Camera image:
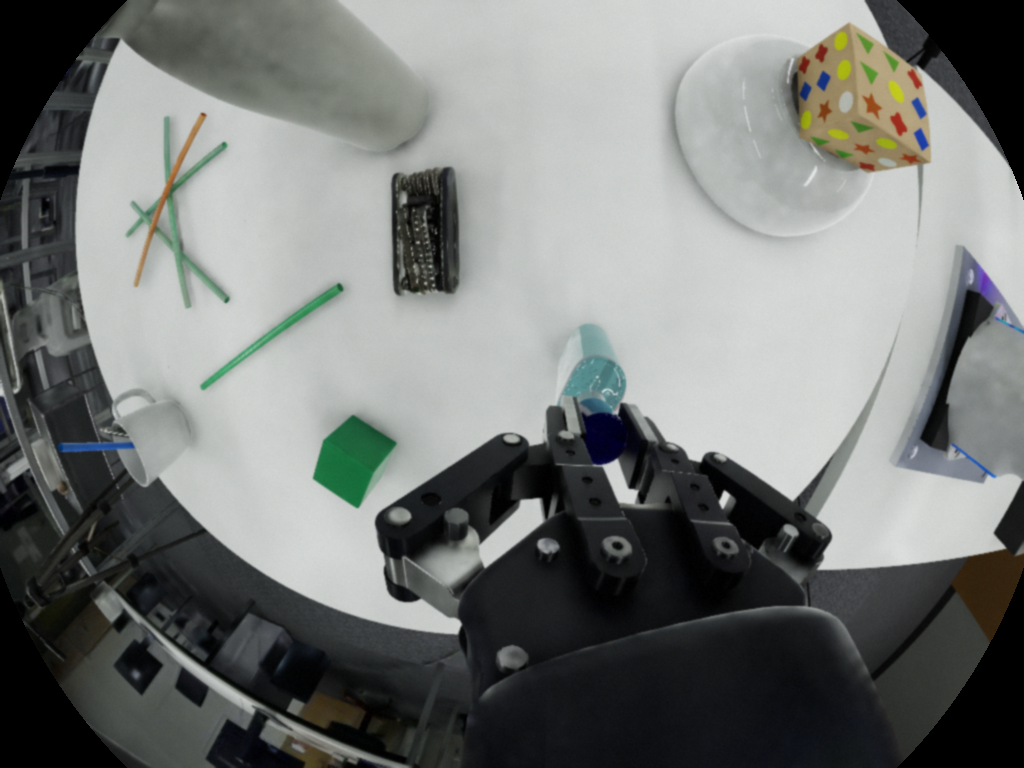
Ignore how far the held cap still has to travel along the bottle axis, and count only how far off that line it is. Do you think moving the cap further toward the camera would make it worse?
No
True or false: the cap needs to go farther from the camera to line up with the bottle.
False
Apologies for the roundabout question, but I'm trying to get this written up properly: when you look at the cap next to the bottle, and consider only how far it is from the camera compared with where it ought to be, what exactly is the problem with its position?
It's too far from the camera
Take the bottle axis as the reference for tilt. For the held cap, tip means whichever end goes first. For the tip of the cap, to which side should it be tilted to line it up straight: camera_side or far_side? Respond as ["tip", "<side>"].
["tip", "camera_side"]
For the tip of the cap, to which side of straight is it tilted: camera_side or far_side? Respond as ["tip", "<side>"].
["tip", "far_side"]
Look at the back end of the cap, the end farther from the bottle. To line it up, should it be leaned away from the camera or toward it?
Away
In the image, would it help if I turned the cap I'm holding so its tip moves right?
Yes
